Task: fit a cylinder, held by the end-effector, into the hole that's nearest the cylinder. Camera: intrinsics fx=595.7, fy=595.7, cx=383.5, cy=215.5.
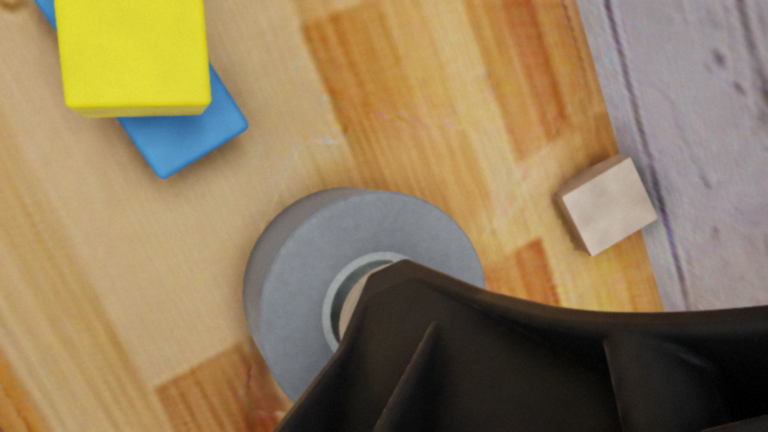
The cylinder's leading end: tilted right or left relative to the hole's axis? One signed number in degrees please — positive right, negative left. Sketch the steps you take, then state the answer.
Leading end at (390, 318)
10 mm back along its center line: (410, 330)
If it were straight, that would be at (405, 328)
The difference has a component of 5.2 px right
At about 3.68 px/mm, that's 5.2 / 3.68 = 1.4 mm
Its back end leans asin(1.4 / 10) = 8° that way, so its leading end points left
Answer: -8

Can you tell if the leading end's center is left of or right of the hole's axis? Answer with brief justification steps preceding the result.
Leading end at (390, 318), hole at (381, 312)
Gap along the axis ≈ 21.0 mm
Pushed straight in, it lands at (365, 301)
Its miss has a component of 15.9 px left
Scale that way ≈ 3.13 px/mm
Offset = 15.9 / 3.13 = 5.1 mm
Answer: Left

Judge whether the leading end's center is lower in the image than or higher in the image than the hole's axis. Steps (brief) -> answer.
Leading end at (390, 318), hole at (381, 312)
Gap along the axis ≈ 21.0 mm
Pushed straight in, it lands at (365, 301)
Its miss has a component of 12.0 px up in the image
Scale that way ≈ 3.25 px/mm
Offset = 12.0 / 3.25 = 3.7 mm
Answer: Higher
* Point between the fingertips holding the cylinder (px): (424, 306)
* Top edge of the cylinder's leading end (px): (393, 262)
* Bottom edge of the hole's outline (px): (381, 363)
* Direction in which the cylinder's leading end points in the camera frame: [-0.48, -0.15, 0.87]
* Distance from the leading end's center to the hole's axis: 6.3 mm
